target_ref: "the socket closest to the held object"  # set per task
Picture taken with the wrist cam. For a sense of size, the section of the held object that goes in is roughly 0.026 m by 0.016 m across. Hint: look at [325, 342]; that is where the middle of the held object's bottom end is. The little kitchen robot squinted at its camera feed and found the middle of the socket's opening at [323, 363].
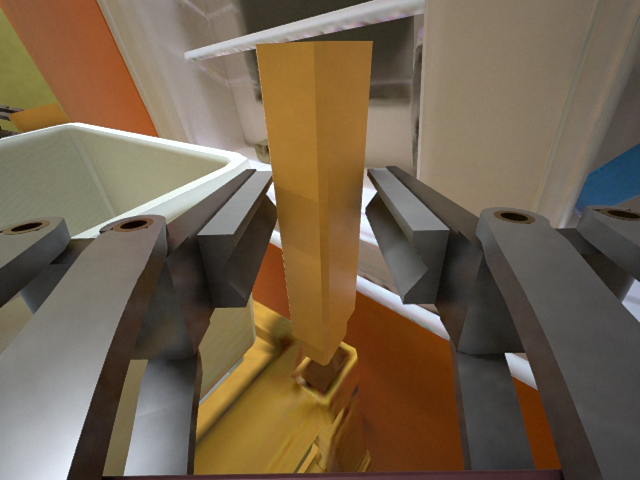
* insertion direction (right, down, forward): [0.15, 0.82, 0.55]
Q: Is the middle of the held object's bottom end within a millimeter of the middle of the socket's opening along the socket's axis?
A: no
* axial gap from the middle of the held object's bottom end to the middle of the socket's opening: 12.2 mm
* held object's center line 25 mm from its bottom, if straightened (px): [318, 312]
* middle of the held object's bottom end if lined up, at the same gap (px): [320, 351]
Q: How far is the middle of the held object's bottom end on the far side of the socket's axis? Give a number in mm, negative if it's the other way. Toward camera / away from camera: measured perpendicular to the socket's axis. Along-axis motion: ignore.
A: 5.2
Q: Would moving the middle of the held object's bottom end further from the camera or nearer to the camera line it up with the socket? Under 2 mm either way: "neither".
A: nearer
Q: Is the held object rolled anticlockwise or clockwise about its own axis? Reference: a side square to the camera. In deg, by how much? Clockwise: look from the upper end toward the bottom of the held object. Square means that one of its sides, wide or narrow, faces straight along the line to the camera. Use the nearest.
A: 31 deg clockwise
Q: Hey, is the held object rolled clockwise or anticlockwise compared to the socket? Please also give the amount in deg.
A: 7 deg anticlockwise
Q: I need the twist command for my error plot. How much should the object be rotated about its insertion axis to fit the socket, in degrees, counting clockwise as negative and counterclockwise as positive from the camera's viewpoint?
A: -7°
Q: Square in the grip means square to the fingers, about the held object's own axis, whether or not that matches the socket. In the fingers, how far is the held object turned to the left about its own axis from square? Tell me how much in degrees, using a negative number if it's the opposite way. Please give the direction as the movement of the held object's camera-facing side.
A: 31
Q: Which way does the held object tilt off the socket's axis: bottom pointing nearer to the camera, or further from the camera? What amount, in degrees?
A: 2 deg further
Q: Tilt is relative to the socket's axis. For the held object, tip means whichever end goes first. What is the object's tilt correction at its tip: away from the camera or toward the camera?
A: The tip needs 2° toward the camera.
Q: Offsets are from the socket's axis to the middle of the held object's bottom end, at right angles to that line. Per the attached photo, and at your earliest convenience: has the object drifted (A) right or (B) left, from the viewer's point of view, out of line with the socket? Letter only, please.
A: A
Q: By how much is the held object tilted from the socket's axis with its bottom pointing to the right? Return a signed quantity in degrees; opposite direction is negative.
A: -7
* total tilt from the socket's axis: 7 deg
